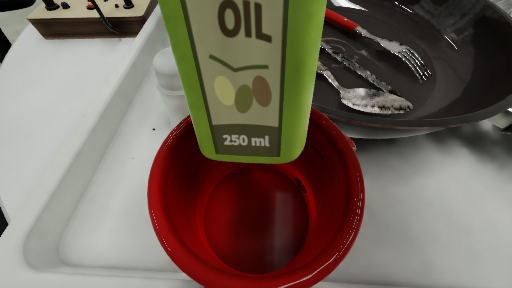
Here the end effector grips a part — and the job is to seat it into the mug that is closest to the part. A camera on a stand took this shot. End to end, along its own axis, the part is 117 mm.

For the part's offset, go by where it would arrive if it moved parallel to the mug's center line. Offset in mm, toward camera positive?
-10.9 mm
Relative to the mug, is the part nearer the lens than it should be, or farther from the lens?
Farther
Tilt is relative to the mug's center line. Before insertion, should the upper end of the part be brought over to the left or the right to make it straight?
right
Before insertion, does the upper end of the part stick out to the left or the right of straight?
left
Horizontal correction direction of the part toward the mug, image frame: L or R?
R
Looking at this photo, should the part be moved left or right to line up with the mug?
It should be moved right.
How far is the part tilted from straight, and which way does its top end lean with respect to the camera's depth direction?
16 degrees, top end away from the camera
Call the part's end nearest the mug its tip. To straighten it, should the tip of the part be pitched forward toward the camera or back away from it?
The tip should be pitched back away from the camera.
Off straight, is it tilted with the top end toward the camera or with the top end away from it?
Top away
